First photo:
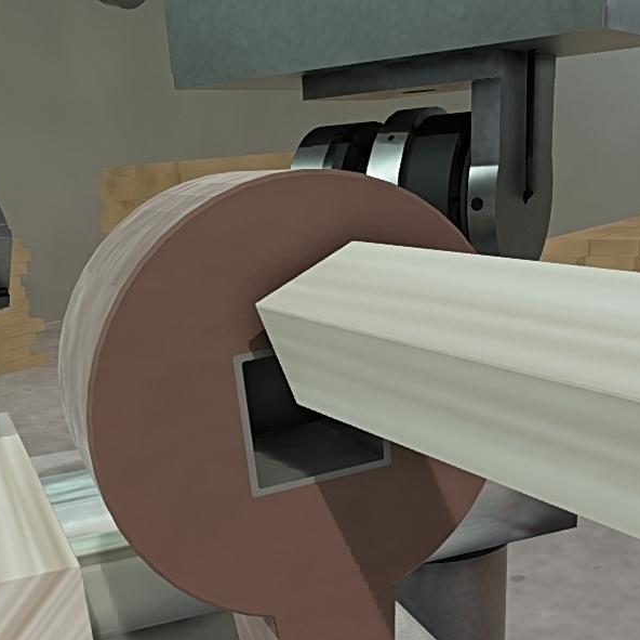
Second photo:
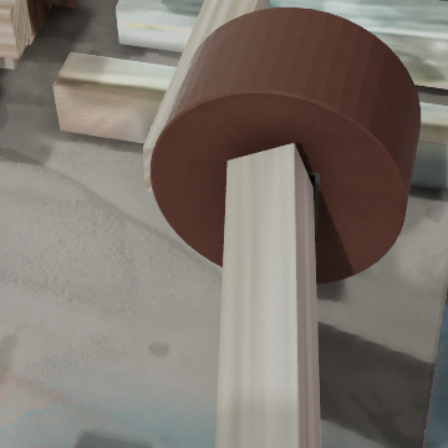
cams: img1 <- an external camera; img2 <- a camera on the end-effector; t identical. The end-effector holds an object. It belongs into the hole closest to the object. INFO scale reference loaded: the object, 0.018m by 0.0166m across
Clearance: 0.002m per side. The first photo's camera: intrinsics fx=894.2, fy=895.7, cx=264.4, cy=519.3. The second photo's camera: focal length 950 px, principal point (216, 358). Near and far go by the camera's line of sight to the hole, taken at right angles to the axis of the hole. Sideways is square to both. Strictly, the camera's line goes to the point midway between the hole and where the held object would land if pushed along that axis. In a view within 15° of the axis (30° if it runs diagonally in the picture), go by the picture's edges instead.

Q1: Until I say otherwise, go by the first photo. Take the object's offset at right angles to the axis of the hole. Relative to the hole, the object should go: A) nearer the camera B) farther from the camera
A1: B
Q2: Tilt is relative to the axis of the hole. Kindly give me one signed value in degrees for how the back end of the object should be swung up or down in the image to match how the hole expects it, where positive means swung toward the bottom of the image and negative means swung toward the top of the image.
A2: +5°
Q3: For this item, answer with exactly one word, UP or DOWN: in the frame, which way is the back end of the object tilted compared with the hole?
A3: UP
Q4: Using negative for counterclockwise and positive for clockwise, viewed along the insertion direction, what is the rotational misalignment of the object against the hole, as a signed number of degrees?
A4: -18°
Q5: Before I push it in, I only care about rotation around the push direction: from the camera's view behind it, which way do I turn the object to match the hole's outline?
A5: Clockwise
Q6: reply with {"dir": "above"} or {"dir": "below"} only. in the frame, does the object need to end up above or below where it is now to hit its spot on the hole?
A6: {"dir": "below"}
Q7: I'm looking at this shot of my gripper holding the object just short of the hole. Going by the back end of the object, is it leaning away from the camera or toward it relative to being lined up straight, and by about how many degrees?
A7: Away from the camera, 11°
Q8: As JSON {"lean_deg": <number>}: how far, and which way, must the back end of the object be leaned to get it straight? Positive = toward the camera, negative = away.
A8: {"lean_deg": 11}
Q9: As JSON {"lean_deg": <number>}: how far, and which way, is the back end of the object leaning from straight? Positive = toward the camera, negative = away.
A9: {"lean_deg": -11}
